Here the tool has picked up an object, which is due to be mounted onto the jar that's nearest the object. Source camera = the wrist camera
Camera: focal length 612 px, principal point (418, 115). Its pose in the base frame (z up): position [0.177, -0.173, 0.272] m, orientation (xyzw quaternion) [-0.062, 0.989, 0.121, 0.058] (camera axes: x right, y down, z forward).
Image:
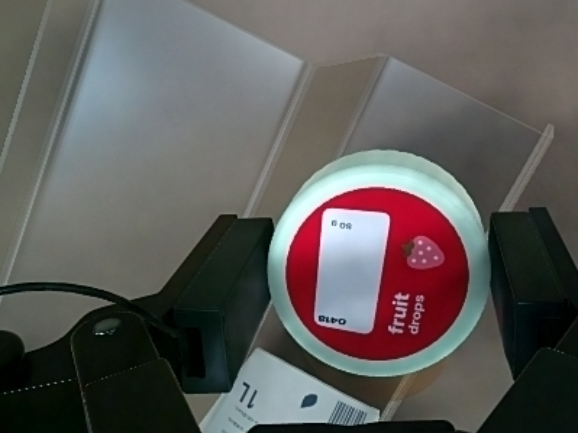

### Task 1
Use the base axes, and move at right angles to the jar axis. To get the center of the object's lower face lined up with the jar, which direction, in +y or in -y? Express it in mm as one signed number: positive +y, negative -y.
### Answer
+32.8
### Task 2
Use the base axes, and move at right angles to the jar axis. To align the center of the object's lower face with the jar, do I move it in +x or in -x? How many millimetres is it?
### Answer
1.8 mm +x
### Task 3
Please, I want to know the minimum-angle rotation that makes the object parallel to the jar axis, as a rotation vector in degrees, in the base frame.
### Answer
[-5, 7, 0]
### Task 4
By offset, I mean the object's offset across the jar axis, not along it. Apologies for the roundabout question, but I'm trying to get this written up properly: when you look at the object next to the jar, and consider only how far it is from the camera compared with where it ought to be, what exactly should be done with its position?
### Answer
Move it farther from the camera
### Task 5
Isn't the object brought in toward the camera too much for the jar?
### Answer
Yes
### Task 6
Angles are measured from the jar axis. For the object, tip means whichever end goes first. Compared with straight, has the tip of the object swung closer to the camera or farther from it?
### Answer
farther
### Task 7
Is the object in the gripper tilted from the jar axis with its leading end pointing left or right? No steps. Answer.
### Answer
left
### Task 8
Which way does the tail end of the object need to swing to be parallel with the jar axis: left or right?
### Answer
left
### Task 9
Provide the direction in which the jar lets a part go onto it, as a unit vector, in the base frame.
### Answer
[0.00, 0.00, -1.00]
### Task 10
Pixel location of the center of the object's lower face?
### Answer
(383, 249)
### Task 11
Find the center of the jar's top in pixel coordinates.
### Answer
(372, 333)
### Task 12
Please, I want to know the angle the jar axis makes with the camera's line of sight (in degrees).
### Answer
35
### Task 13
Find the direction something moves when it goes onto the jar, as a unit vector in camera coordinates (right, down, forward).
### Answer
[0.13, -0.23, 0.96]
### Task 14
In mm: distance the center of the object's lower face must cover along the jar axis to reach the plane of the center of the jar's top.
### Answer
9.5 mm
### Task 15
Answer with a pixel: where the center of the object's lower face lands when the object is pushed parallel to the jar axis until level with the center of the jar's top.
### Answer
(389, 234)
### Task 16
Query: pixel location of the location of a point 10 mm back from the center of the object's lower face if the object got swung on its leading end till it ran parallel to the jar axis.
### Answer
(375, 266)
